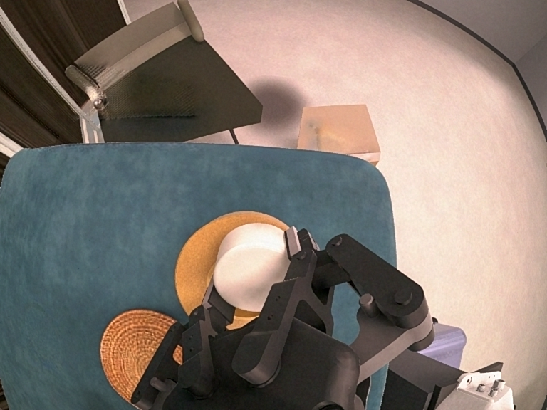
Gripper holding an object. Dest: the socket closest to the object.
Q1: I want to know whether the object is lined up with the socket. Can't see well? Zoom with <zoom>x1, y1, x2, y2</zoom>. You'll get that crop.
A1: <zoom>140, 160, 350, 370</zoom>
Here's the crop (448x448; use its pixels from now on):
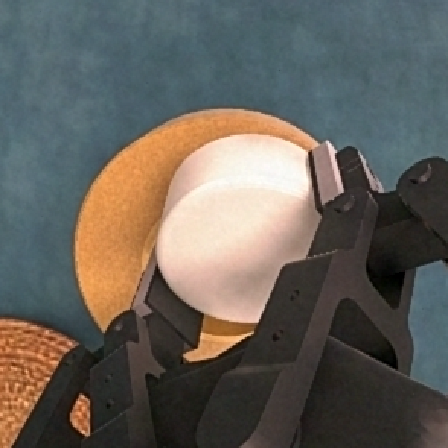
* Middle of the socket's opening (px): (223, 272)
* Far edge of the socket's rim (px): (215, 335)
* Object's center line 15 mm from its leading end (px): (251, 236)
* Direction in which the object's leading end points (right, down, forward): [-0.06, -0.37, 0.93]
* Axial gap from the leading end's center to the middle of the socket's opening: 14.6 mm
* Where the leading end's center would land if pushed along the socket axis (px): (251, 196)
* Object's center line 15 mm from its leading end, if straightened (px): (249, 222)

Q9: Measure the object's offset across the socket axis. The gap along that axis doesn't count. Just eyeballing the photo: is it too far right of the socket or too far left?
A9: It's too far right.

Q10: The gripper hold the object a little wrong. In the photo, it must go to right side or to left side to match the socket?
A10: Left side

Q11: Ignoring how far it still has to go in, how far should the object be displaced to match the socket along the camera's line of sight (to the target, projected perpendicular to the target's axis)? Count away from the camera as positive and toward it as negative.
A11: +30.5 mm

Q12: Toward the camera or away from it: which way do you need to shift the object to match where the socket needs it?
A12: Away

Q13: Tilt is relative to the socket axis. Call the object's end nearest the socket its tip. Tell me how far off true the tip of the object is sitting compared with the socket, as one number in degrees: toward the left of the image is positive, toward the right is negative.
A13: 3.5°

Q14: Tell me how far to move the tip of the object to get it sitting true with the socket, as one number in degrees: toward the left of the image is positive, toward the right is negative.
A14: -3.5°

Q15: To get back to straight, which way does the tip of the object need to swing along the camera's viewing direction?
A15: Away from the camera
